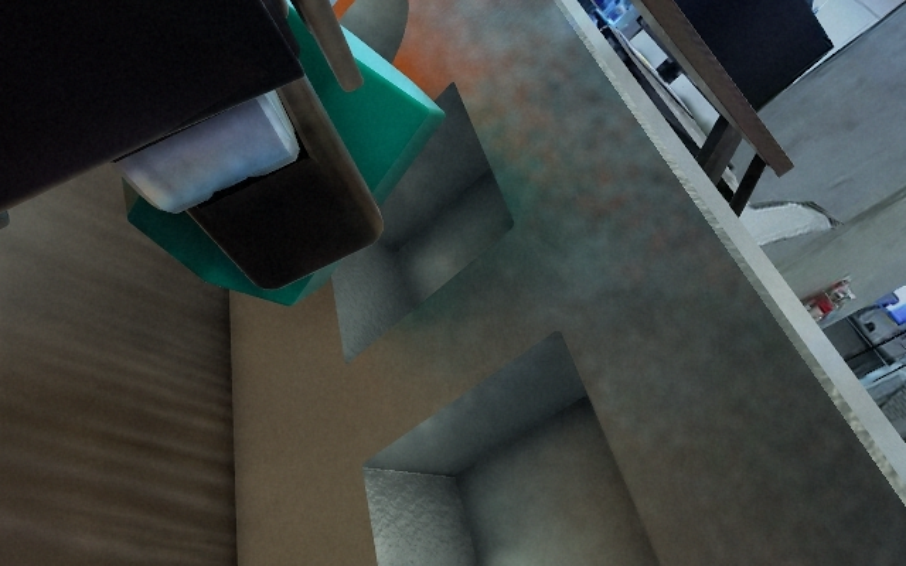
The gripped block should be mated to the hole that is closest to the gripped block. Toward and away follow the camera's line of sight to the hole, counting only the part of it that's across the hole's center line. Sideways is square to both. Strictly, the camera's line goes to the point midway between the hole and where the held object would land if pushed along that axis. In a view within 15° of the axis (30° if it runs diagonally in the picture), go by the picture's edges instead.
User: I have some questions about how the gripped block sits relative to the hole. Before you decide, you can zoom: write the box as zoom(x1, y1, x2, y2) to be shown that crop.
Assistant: zoom(180, 0, 730, 550)
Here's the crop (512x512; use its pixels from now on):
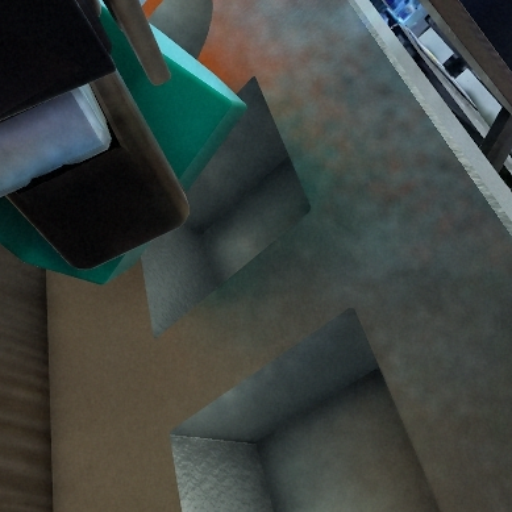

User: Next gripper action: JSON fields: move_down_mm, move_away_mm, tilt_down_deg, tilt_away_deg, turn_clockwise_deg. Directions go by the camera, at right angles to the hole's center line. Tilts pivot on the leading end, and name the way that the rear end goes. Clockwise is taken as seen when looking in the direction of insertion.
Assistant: {"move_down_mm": 3.2, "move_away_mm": -11.6, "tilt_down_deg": 0, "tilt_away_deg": 1, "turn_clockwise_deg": 16}

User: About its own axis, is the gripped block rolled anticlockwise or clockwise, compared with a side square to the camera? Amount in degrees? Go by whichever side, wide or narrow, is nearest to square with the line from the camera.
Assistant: 16° clockwise

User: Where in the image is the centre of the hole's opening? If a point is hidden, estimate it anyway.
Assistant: [205, 205]

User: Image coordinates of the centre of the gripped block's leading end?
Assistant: [175, 172]

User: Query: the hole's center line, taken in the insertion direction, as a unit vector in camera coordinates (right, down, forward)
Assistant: [0.68, 0.29, 0.67]

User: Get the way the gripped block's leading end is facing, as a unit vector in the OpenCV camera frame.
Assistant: [0.67, 0.28, 0.69]

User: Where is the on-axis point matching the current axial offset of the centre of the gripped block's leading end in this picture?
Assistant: [196, 201]

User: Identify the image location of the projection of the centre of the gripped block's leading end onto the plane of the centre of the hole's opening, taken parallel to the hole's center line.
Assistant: [183, 177]

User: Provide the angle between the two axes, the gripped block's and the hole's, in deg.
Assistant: 1
